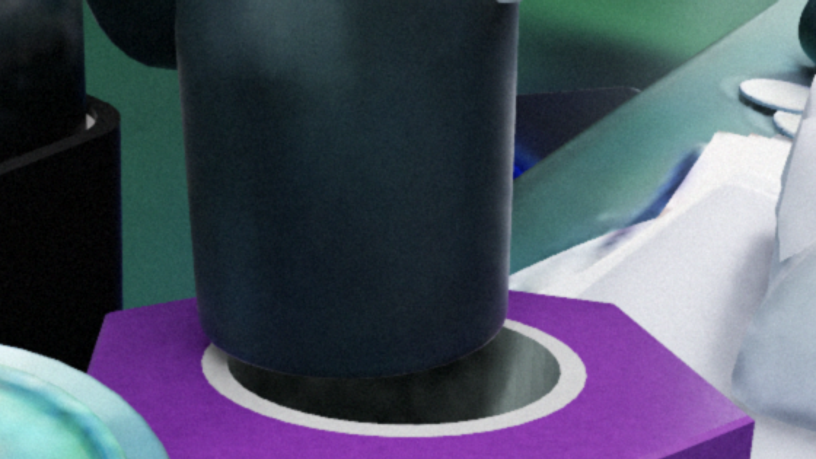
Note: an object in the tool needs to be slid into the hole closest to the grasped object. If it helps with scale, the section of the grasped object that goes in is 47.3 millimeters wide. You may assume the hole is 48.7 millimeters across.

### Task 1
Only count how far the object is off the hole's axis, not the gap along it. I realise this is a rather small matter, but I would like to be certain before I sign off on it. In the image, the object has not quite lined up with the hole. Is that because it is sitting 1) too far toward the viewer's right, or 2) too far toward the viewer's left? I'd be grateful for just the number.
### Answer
2
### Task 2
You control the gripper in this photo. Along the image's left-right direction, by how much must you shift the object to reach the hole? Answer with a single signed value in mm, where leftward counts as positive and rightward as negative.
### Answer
-6.3 mm
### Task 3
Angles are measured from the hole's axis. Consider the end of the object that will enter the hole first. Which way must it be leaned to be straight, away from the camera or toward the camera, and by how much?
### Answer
Toward the camera, 7°
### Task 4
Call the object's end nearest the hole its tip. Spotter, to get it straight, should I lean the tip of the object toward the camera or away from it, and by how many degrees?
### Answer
Toward the camera, 7°
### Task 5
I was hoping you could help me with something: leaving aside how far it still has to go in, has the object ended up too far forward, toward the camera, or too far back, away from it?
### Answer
back
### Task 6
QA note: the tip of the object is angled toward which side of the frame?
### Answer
Right
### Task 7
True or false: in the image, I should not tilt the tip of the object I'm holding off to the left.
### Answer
False
